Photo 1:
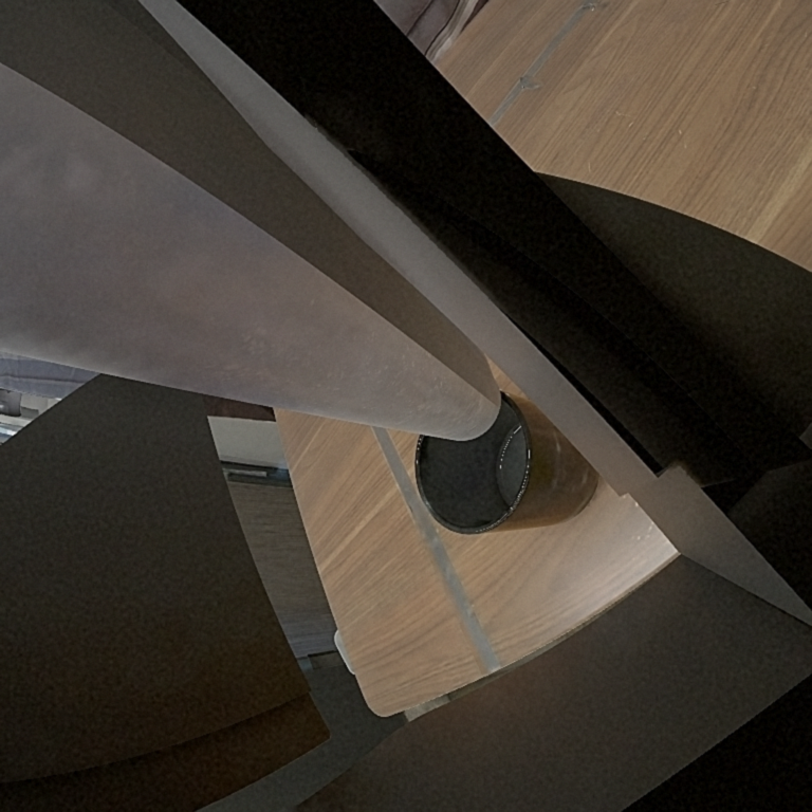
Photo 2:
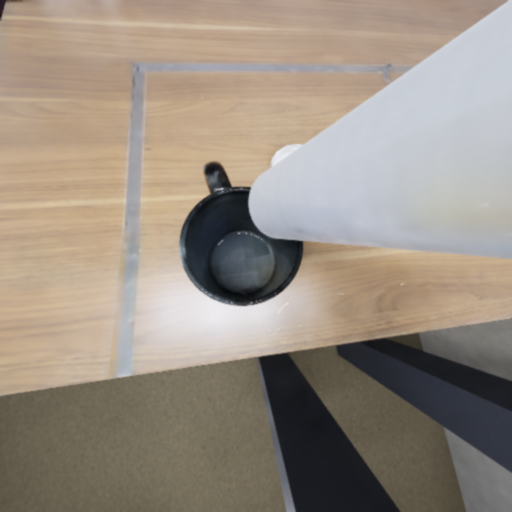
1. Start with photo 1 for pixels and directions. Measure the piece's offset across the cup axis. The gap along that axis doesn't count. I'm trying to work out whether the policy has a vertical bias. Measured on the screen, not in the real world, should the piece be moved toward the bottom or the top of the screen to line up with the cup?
Bottom
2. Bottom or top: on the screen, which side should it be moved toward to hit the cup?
bottom
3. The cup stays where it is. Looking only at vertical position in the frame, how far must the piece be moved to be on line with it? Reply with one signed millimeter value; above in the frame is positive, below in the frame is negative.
-32.7 mm
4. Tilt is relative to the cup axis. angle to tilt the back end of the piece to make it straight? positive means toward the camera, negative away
-28°
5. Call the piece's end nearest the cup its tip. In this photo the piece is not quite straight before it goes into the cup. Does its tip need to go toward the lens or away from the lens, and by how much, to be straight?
Toward the lens, 28°
